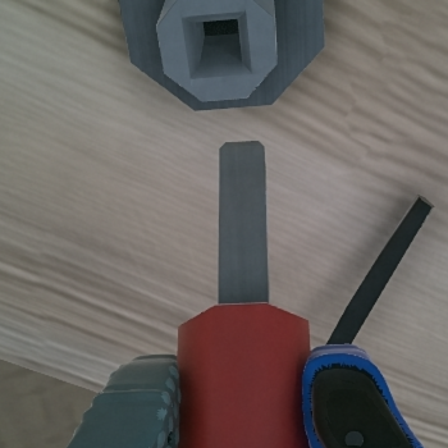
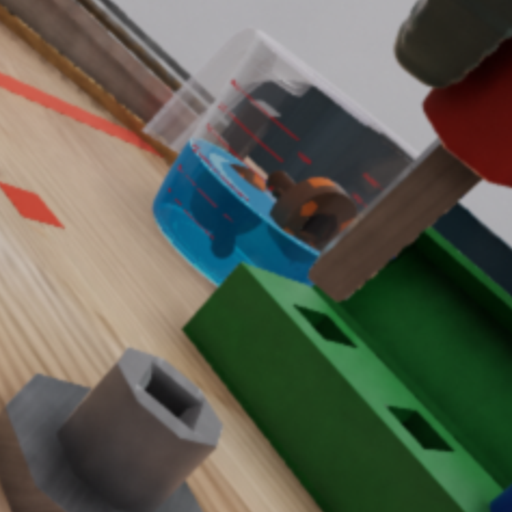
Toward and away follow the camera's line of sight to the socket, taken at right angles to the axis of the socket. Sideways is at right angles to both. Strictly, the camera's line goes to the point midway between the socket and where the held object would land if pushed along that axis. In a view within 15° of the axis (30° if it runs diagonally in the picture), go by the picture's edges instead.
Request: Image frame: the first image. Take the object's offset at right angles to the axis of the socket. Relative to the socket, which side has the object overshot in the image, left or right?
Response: Right
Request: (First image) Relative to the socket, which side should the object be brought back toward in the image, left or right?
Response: Left
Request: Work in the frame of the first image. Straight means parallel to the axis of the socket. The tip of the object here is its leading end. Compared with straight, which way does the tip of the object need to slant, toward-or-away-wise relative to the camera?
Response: Away from the camera
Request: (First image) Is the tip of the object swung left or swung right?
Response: It's swung left.
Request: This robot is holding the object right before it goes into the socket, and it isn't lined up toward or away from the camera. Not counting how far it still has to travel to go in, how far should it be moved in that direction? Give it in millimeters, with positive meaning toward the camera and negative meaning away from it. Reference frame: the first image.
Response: +4 mm
